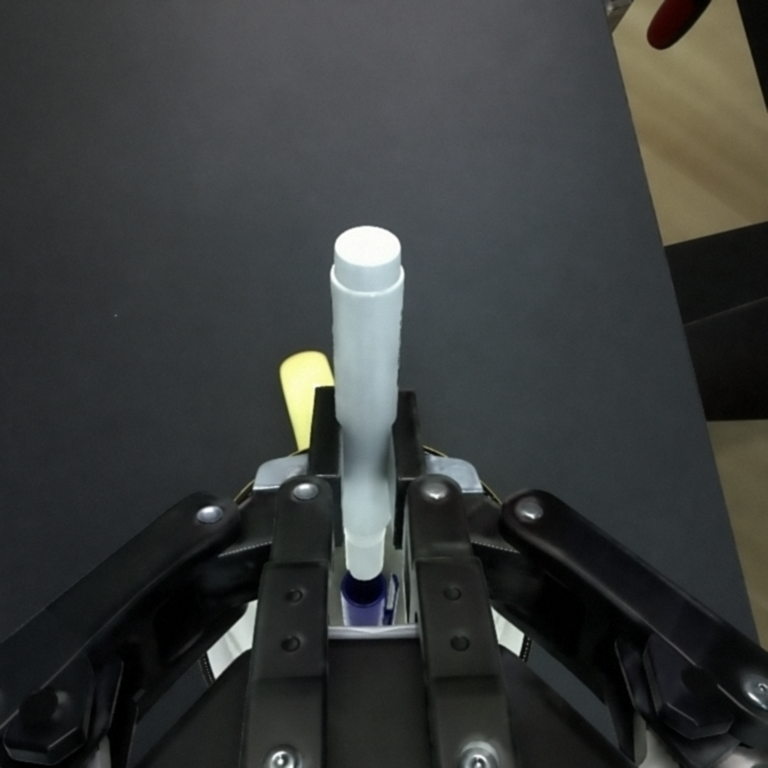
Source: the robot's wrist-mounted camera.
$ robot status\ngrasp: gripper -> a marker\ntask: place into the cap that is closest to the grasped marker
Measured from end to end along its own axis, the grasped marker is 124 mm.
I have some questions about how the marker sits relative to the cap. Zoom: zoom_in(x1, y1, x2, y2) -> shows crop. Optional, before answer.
zoom_in(260, 480, 450, 670)
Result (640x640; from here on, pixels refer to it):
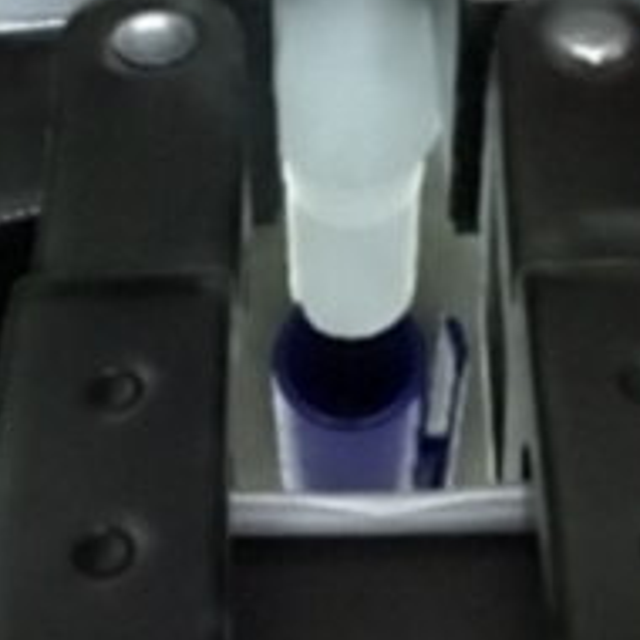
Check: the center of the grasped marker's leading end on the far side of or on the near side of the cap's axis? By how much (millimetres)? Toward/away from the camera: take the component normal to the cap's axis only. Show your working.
Leading end at [352, 280], cap at [350, 357]
Gap along the axis ≈ 19.0 mm
Pushed straight in, it lands at [352, 375]
Its miss has a component of 17.6 px to the near side
Scale that way ≈ 9.14 px/mm
Offset = 17.6 / 9.14 = 1.9 mm
Answer: 1.9 mm to the near side
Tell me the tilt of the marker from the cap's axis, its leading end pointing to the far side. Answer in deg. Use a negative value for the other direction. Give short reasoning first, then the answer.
If it were straight, the marker would be seen about 29° from end-on
It's seen about 28° from end-on
Its back end leans 29 - 28 = 1° to the near side, so its leading end points to the far side
Answer: 1
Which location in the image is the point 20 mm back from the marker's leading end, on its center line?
[353, 170]
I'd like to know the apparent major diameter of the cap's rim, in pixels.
130
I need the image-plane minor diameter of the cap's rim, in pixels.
119
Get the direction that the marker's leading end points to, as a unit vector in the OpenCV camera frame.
[-0.03, 0.68, 0.73]
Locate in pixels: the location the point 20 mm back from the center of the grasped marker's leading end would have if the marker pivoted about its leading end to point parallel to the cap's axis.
[352, 167]
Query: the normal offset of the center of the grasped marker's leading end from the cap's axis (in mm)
1.9
